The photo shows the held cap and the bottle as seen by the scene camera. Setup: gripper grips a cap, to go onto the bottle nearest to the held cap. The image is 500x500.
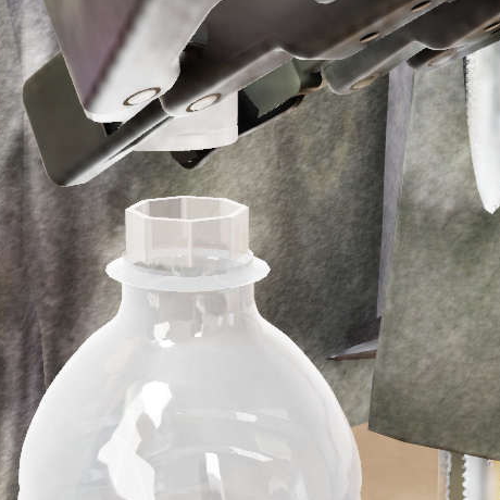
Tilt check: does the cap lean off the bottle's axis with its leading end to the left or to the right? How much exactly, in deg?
0.2° left
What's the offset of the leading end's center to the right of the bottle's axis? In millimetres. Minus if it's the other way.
-4.6
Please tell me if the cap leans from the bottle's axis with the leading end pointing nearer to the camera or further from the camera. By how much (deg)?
0.6° nearer
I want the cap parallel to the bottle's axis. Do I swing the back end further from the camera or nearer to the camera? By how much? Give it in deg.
0.6° nearer
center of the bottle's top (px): [186, 207]
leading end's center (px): [161, 139]
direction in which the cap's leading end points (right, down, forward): [0.01, 0.99, 0.11]
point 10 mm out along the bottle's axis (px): [186, 156]
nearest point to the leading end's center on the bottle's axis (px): [186, 139]
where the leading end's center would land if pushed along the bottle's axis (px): [162, 208]
